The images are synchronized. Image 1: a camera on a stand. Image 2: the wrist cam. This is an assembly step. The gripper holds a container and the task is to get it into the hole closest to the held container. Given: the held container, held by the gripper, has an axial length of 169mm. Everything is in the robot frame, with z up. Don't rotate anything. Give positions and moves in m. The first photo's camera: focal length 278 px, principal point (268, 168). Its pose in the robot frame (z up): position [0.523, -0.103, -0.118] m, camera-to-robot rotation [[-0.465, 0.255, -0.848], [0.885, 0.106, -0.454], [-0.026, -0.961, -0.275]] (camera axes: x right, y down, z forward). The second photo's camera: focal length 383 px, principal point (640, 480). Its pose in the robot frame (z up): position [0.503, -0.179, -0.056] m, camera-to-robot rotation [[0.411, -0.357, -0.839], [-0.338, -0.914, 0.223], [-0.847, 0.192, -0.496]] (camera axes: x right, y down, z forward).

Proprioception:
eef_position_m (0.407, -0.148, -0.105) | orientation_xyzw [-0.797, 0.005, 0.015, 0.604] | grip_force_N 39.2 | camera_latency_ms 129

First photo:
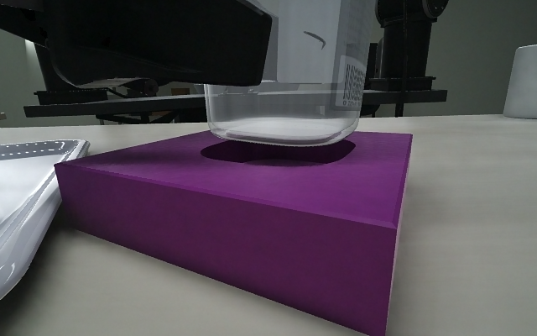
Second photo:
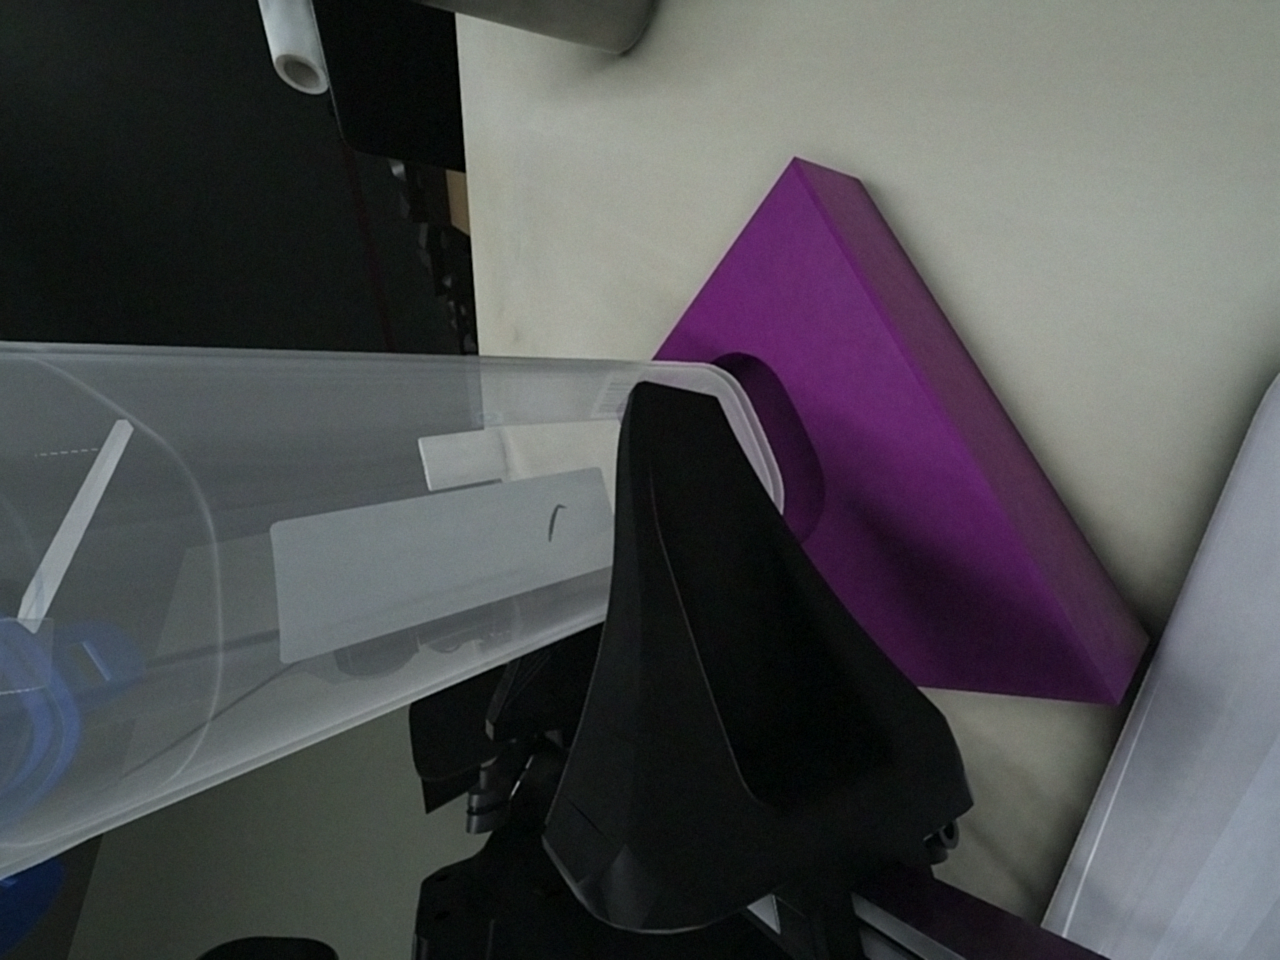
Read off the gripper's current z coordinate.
-0.105
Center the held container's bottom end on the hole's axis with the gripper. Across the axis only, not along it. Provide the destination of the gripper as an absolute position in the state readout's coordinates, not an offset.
(0.411, -0.149, -0.105)
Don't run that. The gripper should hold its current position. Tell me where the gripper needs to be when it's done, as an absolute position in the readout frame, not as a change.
(0.407, -0.148, -0.105)
